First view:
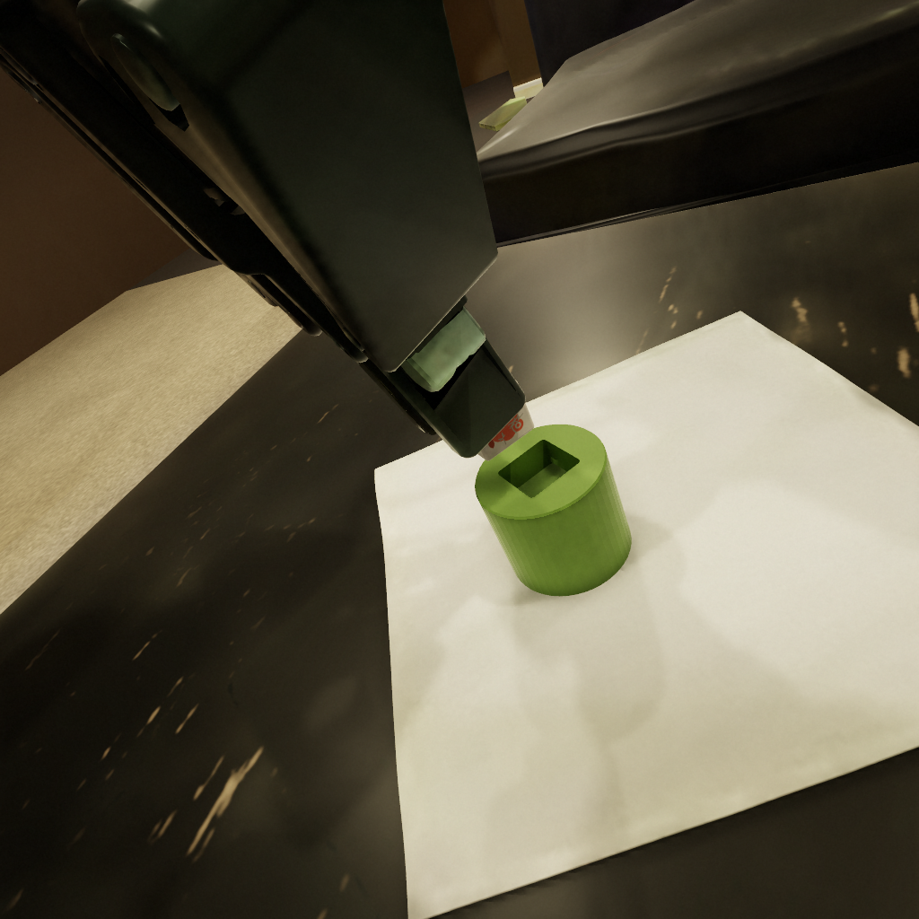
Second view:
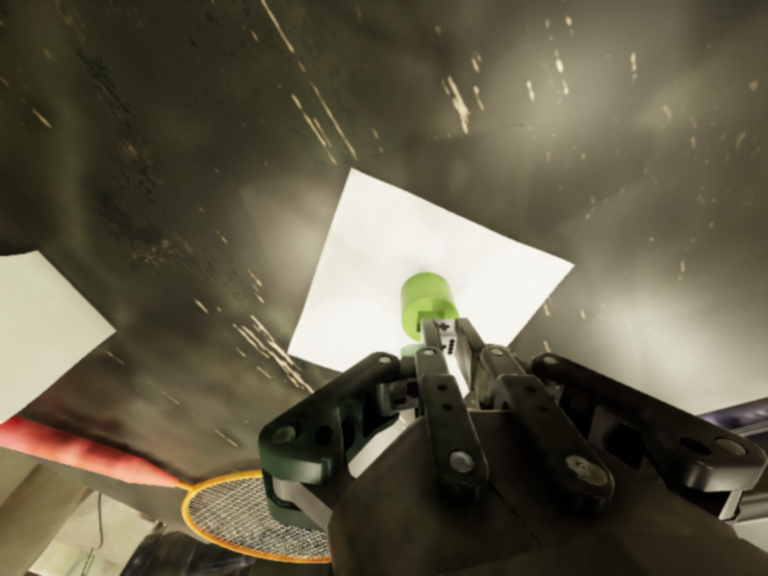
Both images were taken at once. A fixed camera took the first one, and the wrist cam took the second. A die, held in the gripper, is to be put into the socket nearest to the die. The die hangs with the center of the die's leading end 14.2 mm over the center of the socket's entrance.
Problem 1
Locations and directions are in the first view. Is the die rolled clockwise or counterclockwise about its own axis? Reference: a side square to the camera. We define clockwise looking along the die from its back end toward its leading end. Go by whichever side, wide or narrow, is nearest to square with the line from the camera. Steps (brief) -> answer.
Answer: Across its leading end, its midline runs from (473, 452) to (520, 418)
Square to the camera, that would run from (469, 447) to (524, 422)
So it's rolled about 20° counterclockwise
Answer: counterclockwise
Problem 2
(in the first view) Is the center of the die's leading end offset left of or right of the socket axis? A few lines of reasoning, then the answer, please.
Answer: Leading end at (496, 435), socket at (537, 467)
Gap along the axis ≈ 14.2 mm
Pushed straight in, it lands at (513, 474)
Its miss has a component of 24.7 px left
Scale that way ≈ 3.63 px/mm
Offset = 24.7 / 3.63 = 6.8 mm
Answer: left
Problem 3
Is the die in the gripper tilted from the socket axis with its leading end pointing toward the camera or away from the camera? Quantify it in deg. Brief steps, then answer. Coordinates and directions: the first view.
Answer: Leading end at (496, 435)
10 mm back along its center line: (483, 405)
If it were straight, that would be at (483, 405)
The difference has a component of 0.1 px away from the camera
At about 2.05 px/mm, that's 0.1 / 2.05 = 0.0 mm
Its back end leans asin(0.0 / 10) = 0° that way
Answer: 0°
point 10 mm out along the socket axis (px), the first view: (526, 439)
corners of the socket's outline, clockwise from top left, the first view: (496, 473), (543, 438), (581, 460), (531, 499)
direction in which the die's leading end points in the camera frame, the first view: [0.38, 0.73, 0.57]
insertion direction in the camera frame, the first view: [0.37, 0.73, 0.57]
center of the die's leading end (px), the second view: (440, 328)
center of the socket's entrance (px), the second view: (430, 321)
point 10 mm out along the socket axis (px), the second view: (432, 331)
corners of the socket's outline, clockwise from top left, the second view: (418, 310), (445, 311), (442, 332), (416, 332)
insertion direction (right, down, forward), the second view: [0.03, -0.52, 0.86]
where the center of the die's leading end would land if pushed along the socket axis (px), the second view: (437, 314)
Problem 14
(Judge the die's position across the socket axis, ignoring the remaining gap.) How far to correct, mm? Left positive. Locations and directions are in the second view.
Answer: 5.0 mm
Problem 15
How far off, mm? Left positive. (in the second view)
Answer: -5.0 mm
